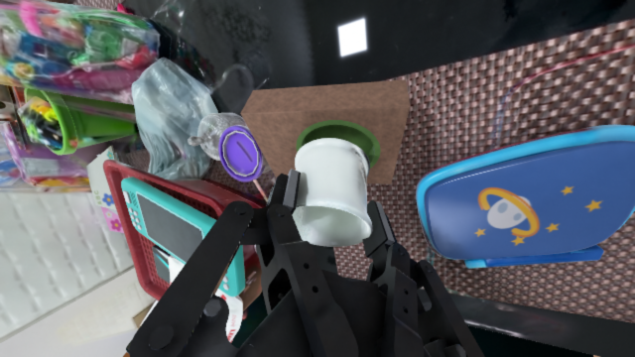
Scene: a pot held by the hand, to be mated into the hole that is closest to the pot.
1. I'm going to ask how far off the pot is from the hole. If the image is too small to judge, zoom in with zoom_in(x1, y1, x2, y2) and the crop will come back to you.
zoom_in(250, 100, 430, 280)
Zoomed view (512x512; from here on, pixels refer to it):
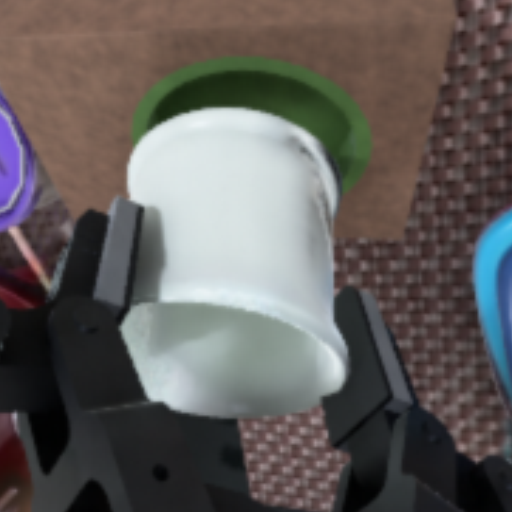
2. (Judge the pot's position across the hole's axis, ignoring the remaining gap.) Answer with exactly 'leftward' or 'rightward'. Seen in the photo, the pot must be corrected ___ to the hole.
rightward
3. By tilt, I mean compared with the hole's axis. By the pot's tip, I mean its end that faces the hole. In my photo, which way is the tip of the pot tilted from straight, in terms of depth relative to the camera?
Away from the camera
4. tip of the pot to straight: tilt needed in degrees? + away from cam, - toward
-4°
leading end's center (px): [233, 185]
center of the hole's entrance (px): [248, 150]
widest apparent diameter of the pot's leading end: 211 px
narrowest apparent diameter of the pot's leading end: 141 px
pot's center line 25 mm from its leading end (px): [224, 250]
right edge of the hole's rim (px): [353, 163]
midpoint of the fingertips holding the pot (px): [232, 275]
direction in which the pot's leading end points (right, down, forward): [0.14, -0.78, 0.61]
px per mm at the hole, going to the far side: 2.1
